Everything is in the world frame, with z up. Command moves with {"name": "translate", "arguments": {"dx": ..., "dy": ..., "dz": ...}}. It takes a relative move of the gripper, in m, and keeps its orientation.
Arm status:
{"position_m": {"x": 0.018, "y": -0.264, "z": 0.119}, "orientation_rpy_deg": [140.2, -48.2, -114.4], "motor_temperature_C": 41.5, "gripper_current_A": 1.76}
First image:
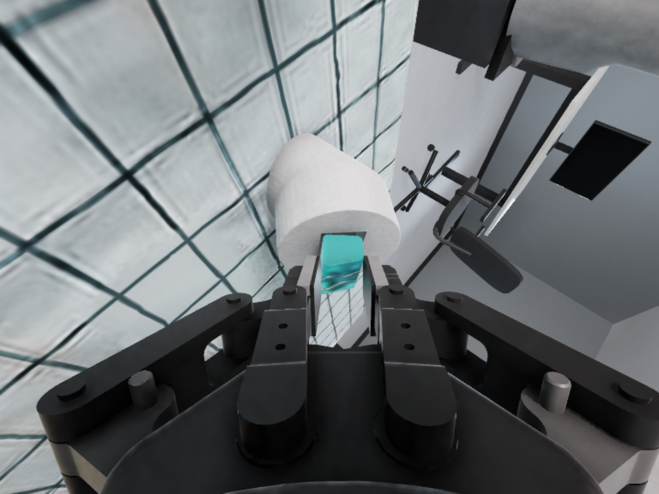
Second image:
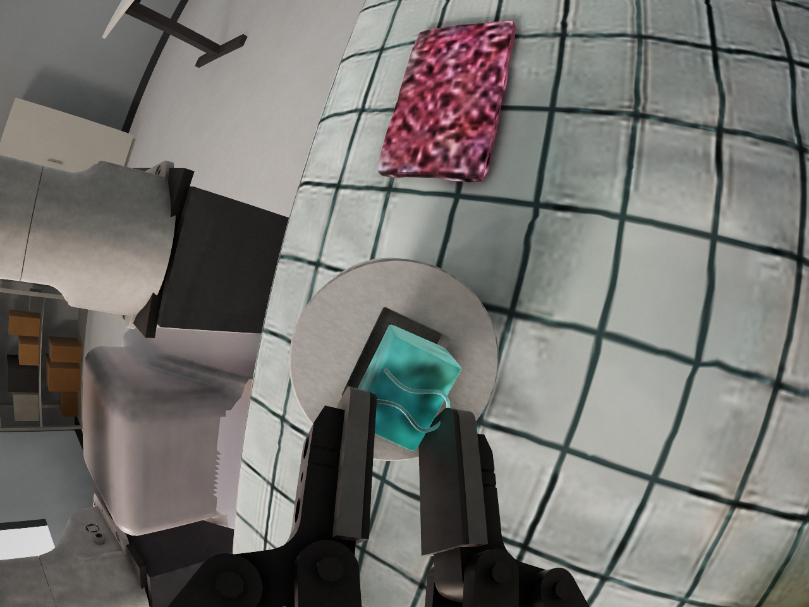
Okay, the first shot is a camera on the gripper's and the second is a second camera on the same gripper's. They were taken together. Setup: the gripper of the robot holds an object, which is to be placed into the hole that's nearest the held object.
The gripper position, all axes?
{"x": 0.018, "y": -0.264, "z": 0.119}
